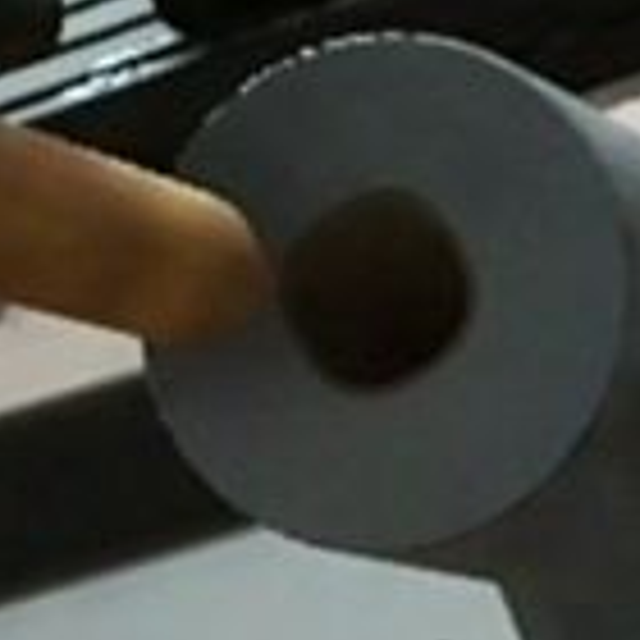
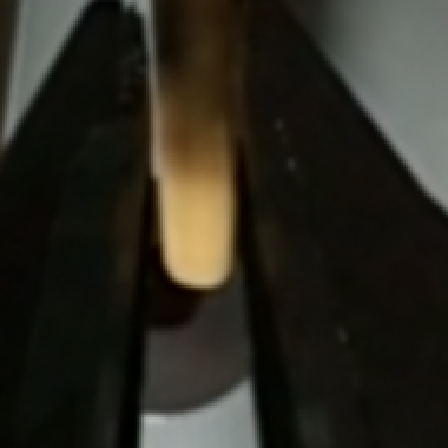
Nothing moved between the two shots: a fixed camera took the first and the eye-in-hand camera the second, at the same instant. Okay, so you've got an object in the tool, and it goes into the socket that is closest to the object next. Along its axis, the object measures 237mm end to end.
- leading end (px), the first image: [207, 276]
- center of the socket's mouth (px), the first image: [377, 292]
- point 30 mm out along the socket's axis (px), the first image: [166, 217]
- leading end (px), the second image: [198, 257]
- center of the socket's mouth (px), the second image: [158, 286]
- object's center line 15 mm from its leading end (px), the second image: [197, 171]
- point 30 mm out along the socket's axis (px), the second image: [146, 119]
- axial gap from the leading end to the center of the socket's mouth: 10.6 mm
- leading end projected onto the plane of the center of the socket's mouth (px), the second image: [200, 311]
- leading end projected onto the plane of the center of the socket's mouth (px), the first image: [279, 300]
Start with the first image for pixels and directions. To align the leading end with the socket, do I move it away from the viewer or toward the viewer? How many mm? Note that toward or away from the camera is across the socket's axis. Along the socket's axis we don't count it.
5.0 mm toward
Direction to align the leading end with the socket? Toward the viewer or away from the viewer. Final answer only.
toward
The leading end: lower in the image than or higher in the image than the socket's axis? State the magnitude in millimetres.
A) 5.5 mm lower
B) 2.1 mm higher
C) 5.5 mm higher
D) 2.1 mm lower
D
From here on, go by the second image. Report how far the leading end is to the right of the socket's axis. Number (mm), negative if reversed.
+4.6
